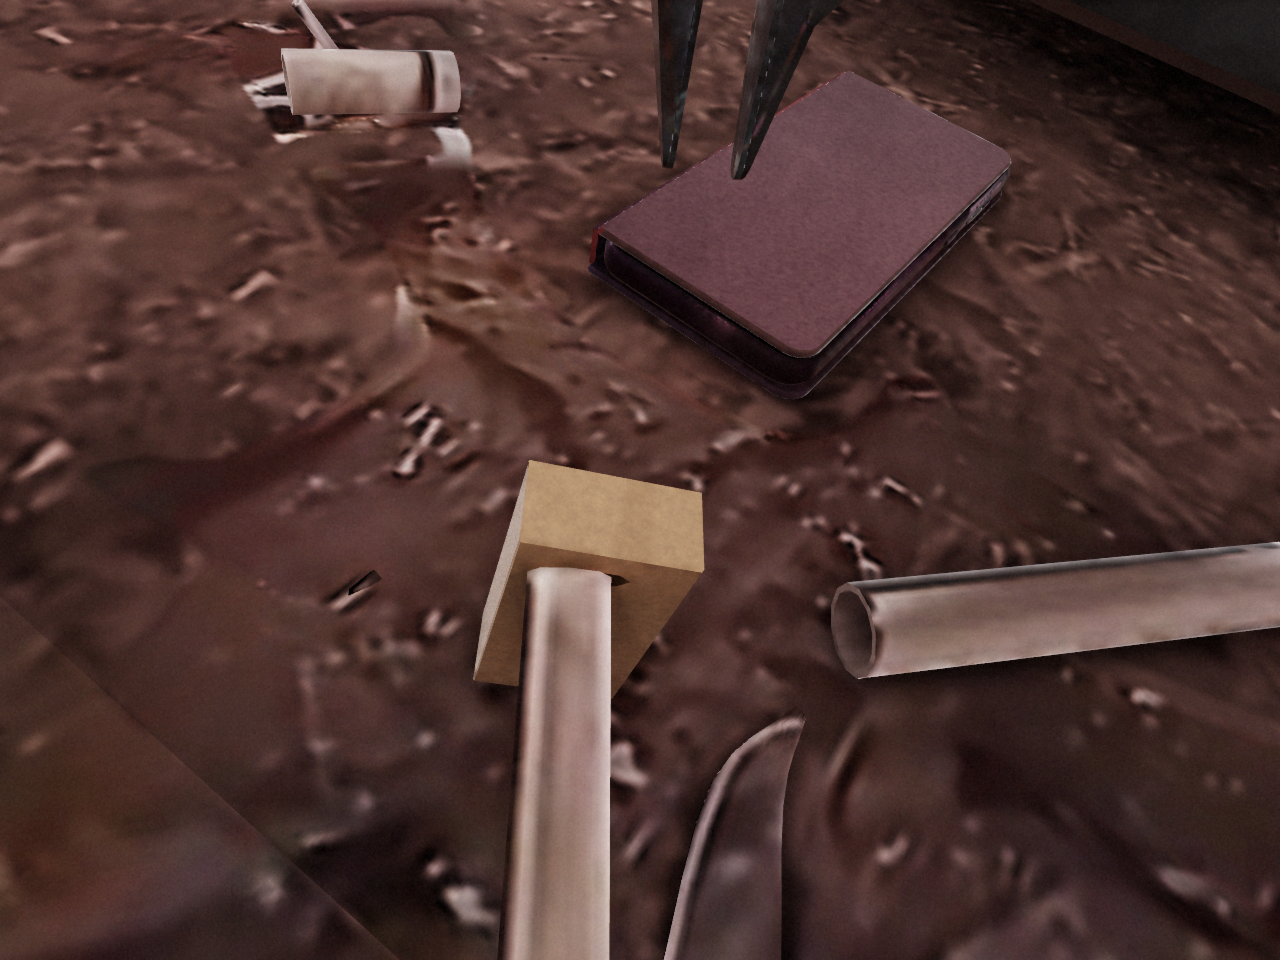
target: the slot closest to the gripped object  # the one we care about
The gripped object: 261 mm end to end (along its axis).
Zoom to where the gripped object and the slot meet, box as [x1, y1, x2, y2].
[350, 460, 730, 840]
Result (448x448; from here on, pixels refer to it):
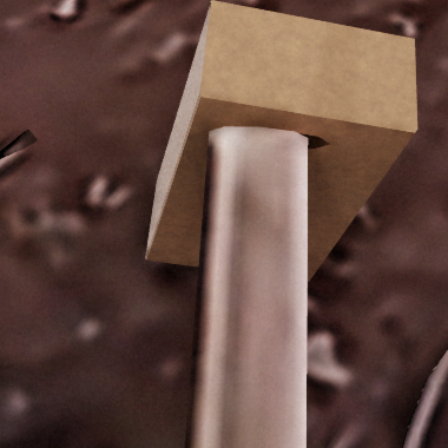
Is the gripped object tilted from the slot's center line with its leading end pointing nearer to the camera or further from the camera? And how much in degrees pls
1° further
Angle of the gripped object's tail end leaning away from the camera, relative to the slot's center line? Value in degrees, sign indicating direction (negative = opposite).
-1
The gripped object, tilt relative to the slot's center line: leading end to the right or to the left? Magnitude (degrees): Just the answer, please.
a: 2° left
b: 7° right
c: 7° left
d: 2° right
a
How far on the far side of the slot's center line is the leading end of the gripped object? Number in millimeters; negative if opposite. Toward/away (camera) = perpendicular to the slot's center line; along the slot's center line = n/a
-2.1
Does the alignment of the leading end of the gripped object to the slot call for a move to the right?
Yes
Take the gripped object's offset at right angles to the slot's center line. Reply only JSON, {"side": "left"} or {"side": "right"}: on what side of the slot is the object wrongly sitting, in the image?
{"side": "left"}
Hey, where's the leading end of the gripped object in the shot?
(258, 134)
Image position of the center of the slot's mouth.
(279, 139)
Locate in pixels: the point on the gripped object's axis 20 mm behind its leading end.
(253, 268)
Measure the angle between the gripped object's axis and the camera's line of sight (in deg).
59
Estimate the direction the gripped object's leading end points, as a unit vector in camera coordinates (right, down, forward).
[-0.02, -0.79, 0.61]
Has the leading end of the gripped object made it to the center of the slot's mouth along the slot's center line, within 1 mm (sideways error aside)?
Yes
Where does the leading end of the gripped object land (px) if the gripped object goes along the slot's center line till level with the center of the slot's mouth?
(259, 130)
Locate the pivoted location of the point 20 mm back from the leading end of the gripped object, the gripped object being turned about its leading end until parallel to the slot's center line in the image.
(247, 269)
